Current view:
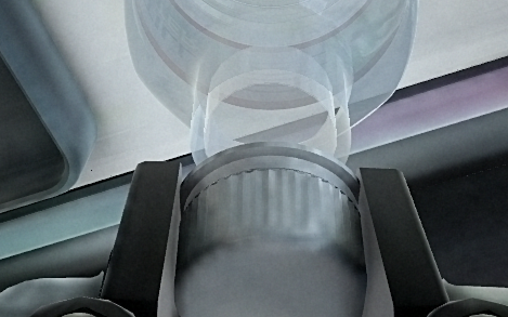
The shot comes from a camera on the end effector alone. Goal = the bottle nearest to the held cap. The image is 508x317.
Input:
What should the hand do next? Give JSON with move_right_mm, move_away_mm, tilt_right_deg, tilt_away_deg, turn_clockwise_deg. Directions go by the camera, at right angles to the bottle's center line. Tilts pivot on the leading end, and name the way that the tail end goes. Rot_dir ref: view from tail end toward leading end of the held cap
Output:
{"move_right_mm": -0.2, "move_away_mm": 4.7, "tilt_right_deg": -1, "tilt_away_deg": -8, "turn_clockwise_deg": 0}
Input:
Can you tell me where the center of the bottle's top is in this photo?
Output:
(270, 141)
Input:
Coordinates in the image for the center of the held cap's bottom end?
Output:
(270, 213)
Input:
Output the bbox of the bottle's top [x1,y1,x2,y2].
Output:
[203, 82, 337, 195]
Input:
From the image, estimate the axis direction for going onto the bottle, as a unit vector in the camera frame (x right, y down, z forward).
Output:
[0.02, -0.61, 0.79]
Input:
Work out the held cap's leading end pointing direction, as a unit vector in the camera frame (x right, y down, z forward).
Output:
[0.00, -0.71, 0.70]
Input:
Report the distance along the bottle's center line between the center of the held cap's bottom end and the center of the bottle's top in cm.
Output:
2.6 cm
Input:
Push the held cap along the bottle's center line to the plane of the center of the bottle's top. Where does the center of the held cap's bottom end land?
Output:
(271, 116)
